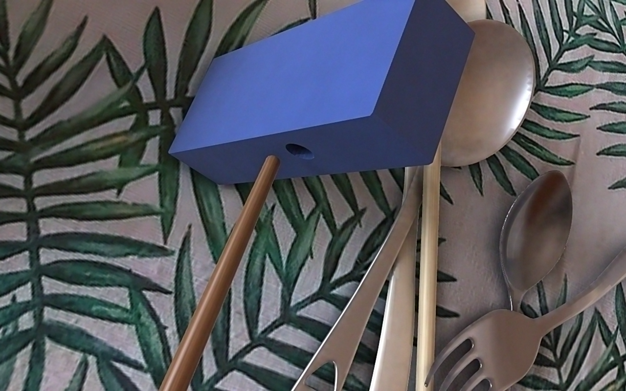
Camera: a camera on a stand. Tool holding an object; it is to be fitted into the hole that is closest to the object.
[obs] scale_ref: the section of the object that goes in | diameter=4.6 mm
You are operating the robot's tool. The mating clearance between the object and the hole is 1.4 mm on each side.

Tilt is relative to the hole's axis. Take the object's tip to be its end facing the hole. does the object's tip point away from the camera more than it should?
yes
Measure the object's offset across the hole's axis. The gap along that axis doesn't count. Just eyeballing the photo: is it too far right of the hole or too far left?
It's too far left.
